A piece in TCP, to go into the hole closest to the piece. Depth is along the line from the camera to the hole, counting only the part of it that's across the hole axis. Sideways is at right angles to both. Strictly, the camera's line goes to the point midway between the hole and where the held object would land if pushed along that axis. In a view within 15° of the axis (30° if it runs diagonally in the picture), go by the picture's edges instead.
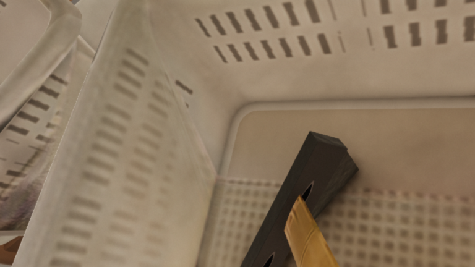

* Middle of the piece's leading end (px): (292, 212)
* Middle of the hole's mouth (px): (302, 200)
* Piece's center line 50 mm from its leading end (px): (310, 253)
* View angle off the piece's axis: 33°
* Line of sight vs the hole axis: 45°
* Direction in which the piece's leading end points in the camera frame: [-0.09, -0.31, 0.95]
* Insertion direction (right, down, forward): [-0.21, -0.48, 0.85]
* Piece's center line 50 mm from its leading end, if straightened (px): (317, 264)
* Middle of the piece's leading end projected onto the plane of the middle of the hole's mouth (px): (283, 194)
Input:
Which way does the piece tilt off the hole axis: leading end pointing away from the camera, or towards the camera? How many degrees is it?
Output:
Away, 13°
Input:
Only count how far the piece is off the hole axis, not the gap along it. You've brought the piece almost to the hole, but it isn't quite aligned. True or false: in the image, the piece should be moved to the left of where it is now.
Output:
False
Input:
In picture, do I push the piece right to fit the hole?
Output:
Yes
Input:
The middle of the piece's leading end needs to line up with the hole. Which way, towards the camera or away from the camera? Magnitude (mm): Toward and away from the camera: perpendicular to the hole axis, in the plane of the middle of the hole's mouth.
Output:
Away, 15.3 mm
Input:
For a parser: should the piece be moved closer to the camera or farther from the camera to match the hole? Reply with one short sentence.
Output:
It should be moved farther from the camera.
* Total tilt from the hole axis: 13°
